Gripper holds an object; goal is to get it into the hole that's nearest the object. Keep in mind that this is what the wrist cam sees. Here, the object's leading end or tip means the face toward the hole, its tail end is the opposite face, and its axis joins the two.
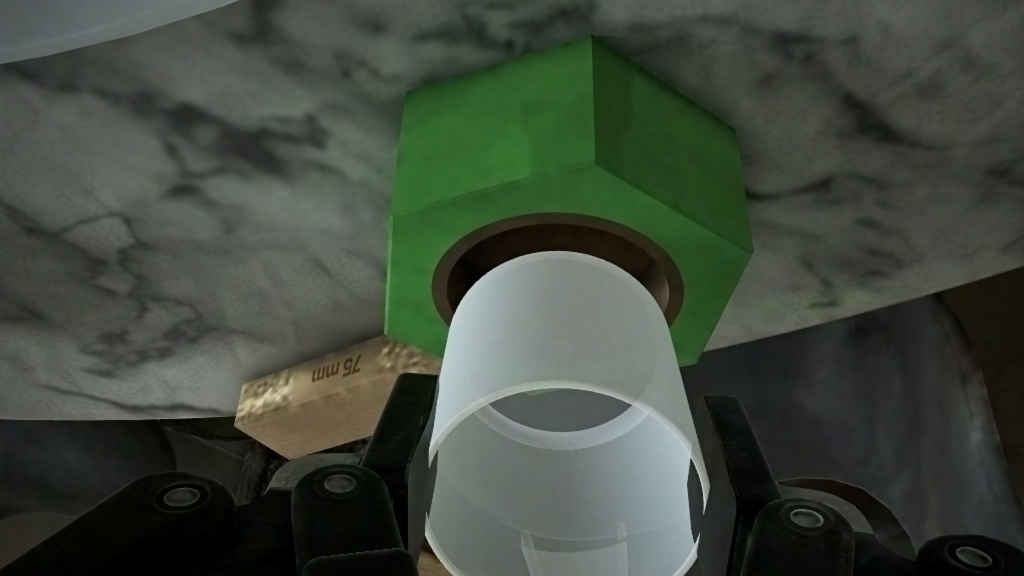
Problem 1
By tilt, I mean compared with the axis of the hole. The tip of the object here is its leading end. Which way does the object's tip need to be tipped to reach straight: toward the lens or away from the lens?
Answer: Toward the lens, by 25.7°.
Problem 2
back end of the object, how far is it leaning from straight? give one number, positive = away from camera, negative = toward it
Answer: -25.7°
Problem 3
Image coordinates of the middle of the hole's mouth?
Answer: (557, 297)
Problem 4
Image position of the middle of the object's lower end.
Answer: (559, 349)
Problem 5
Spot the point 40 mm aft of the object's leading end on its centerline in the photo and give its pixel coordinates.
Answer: (559, 474)
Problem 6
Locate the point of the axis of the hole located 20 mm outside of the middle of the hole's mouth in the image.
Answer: (557, 380)
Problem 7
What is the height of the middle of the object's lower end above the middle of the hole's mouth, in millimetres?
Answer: 12.8 mm
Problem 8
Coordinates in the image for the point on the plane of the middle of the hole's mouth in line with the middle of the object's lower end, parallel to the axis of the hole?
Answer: (559, 297)
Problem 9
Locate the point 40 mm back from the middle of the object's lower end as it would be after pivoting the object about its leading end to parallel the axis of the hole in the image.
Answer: (559, 539)
